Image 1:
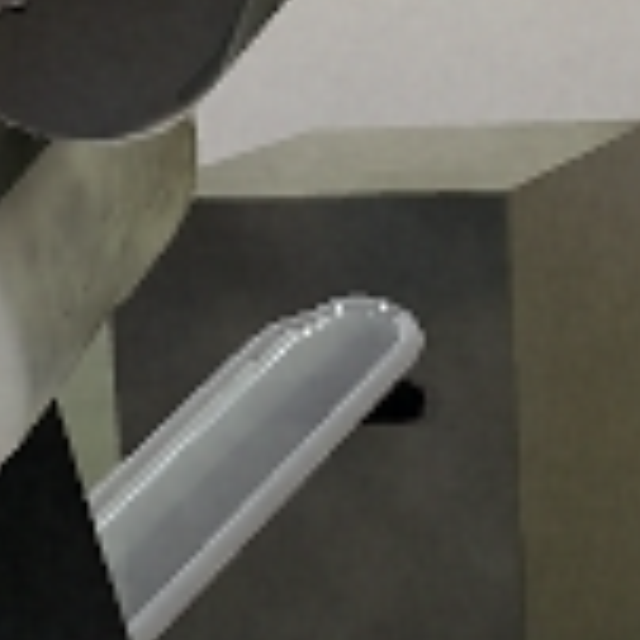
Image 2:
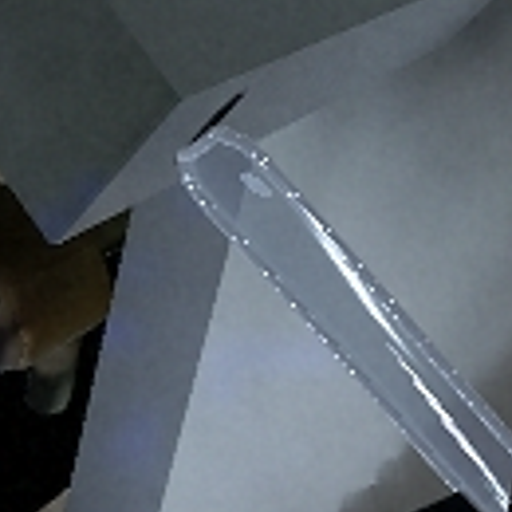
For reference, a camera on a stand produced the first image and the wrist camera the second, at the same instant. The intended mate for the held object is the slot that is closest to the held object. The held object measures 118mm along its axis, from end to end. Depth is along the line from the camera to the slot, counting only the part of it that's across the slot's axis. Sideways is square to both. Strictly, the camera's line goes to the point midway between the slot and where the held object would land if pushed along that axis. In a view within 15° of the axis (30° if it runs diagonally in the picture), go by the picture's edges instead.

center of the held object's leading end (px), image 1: (366, 308)
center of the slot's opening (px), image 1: (332, 398)
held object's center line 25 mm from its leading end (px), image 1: (167, 513)
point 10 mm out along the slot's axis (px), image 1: (281, 429)
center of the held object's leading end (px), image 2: (193, 140)
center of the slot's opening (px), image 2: (208, 127)
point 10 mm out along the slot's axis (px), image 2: (268, 205)
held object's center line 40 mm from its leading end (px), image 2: (455, 431)
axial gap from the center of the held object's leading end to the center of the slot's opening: 1.4 mm
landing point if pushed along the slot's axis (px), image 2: (185, 129)
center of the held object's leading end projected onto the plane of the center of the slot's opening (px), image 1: (373, 305)

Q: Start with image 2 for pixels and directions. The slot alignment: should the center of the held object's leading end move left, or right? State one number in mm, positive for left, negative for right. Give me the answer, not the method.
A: -1.9

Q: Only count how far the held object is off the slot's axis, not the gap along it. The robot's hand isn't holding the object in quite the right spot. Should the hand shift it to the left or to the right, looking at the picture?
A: It should shift it to the right.

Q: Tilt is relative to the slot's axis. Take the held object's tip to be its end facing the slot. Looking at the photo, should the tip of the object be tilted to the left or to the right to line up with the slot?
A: To the right.

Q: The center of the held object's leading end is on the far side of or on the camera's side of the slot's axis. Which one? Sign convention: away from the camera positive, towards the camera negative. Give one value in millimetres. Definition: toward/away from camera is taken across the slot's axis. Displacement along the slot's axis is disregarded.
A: -5.9

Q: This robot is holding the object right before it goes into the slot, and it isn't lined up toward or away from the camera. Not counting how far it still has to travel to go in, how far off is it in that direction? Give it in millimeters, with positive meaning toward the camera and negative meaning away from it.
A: +5.9 mm

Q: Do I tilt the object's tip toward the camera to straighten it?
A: No.

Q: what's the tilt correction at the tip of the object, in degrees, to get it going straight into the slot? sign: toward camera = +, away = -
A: -19.1°

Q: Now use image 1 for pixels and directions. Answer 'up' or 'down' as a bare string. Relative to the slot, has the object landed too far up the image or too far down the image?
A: up

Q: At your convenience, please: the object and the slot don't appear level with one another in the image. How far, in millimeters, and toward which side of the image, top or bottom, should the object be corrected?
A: Toward the bottom, 3.6 mm
